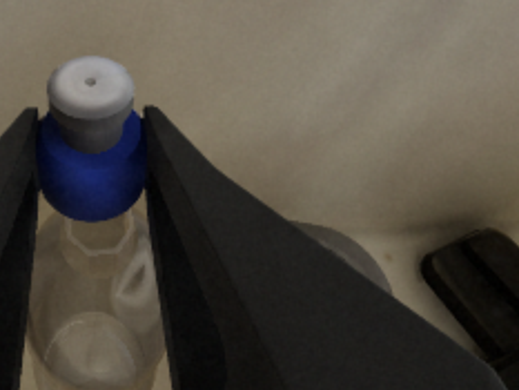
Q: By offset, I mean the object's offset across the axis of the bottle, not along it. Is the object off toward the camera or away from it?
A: toward
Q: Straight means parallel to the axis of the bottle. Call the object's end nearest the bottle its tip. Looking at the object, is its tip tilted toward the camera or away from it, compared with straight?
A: toward
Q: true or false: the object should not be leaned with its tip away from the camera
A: false
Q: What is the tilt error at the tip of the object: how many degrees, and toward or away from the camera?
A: 6° toward the camera
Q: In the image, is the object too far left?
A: Yes
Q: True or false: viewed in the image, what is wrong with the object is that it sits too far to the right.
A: False
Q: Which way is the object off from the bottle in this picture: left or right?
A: left
